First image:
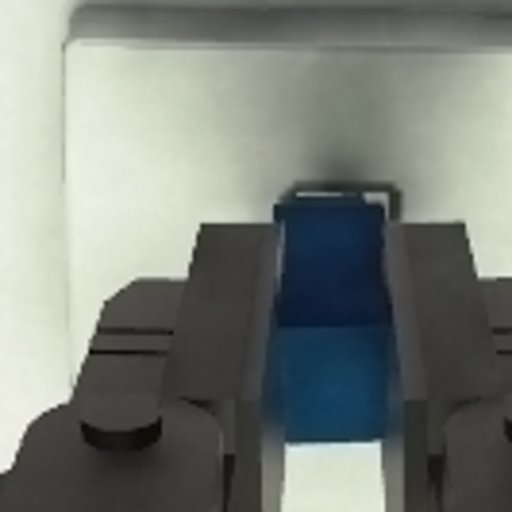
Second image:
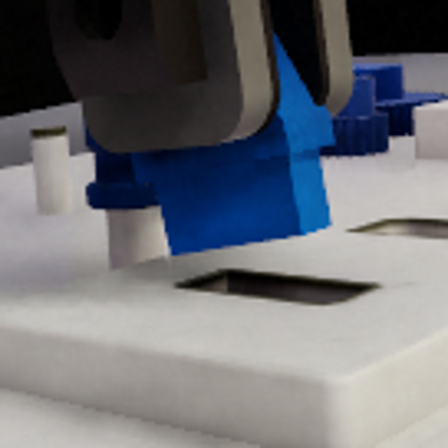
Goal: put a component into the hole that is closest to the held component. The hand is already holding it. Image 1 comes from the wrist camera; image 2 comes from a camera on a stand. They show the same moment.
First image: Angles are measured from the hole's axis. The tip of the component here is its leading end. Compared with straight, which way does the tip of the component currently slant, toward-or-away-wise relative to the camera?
Away from the camera

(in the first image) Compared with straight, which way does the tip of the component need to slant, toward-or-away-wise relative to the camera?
Toward the camera

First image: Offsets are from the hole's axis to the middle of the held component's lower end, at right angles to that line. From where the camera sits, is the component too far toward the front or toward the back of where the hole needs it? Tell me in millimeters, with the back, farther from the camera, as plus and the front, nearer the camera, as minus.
-2.7 mm

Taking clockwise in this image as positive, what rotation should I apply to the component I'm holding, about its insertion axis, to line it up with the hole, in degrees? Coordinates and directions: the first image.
+5.6°

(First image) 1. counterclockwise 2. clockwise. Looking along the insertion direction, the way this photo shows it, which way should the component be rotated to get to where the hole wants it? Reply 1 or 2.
2

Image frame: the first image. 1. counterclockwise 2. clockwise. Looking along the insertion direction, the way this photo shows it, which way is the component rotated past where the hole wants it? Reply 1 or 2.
1

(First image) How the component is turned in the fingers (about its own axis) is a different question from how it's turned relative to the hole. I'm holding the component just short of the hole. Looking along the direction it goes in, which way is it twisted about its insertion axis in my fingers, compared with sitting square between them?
Counterclockwise

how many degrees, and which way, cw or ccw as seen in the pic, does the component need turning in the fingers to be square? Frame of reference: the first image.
4.2° cw

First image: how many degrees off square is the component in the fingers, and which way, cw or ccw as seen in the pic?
4.2° ccw
